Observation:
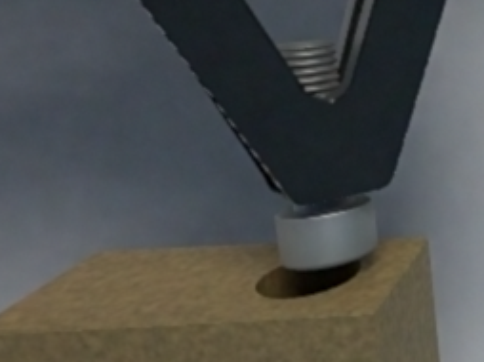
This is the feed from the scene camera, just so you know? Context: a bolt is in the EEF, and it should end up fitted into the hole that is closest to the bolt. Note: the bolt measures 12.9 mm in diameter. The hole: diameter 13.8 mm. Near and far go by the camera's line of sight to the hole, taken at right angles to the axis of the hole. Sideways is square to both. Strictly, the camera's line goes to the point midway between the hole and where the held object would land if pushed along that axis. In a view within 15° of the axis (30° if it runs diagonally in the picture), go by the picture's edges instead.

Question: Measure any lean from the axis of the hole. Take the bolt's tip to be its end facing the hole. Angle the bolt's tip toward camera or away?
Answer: away
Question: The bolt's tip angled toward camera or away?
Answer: toward
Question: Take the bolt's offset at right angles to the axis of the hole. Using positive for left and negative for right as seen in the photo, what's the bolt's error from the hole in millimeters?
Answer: -3.0 mm
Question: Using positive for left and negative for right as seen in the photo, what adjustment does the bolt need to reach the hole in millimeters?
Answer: +3.0 mm
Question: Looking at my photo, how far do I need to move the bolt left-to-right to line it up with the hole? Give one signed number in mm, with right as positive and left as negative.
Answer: -3.0 mm
